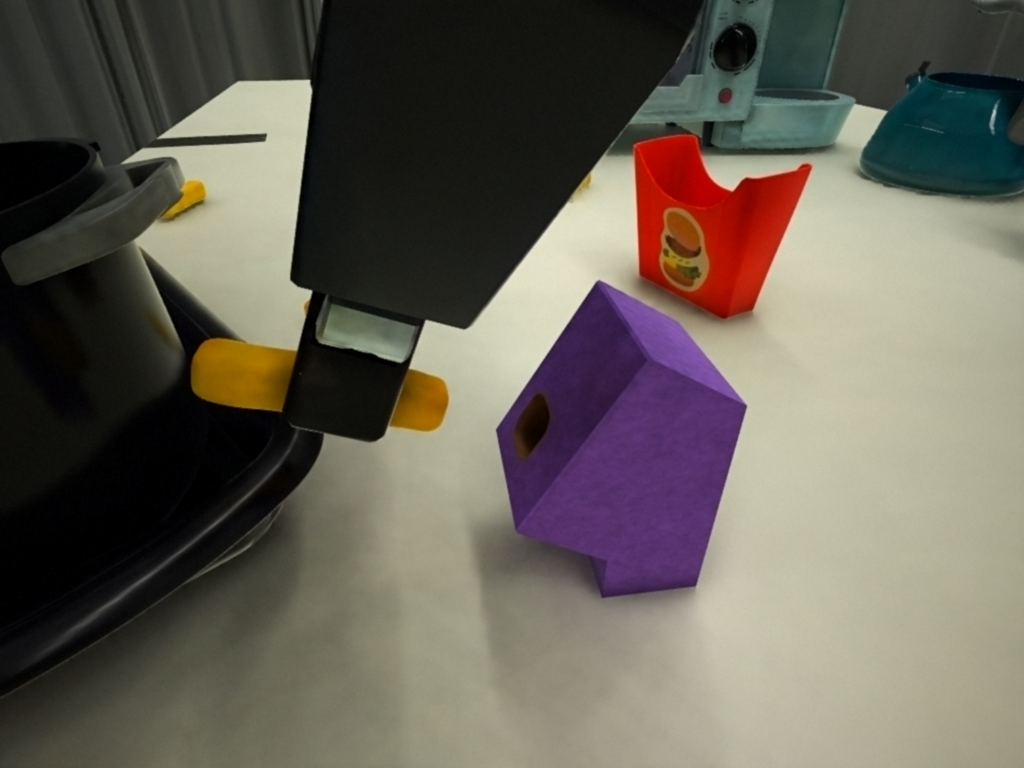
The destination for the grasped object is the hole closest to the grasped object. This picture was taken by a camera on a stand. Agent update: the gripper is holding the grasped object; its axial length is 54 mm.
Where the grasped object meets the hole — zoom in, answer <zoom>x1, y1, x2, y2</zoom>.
<zoom>260, 150, 690, 580</zoom>
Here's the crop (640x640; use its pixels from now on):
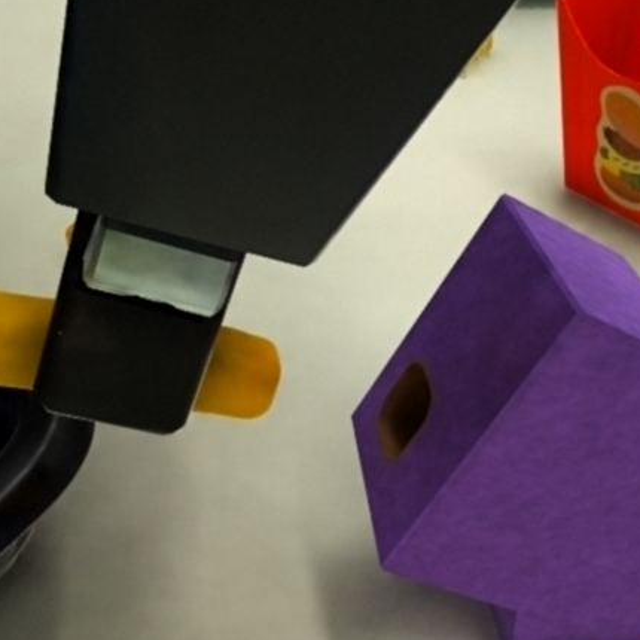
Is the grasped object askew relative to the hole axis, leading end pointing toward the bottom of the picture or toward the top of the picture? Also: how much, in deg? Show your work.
Leading end at [276, 380]
30 mm back along its center line: [79, 349]
If it were straight, that would be at [91, 309]
The difference has a component of 42.6 px toward the bottom of the picture
At about 6.84 px/mm, that's 42.6 / 6.84 = 6.2 mm
Its tail end leans asin(6.2 / 30) = 12° that way, so its leading end points toward the top of the picture
So: Up, 12°
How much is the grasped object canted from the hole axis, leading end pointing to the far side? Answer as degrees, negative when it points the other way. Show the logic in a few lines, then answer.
If it were straight, the grasped object would be seen about 73° from end-on
It's seen about 81° from end-on
Its tail end leans 81 - 73 = 8° to the far side, so its leading end points to the near side
So: -8
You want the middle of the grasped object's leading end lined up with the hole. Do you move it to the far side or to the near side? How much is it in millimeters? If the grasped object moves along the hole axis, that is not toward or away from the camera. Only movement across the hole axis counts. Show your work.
Leading end at [276, 380], hole at [403, 410]
Gap along the axis ≈ 20.7 mm
Pushed straight in, it lands at [387, 422]
Its miss has a component of 10.8 px to the far side
Scale that way ≈ 2.61 px/mm
Offset = 10.8 / 2.61 = 4.1 mm
So: Near side, 4.1 mm
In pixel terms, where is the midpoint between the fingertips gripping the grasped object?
[117, 383]
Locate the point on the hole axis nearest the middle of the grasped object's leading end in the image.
[291, 366]
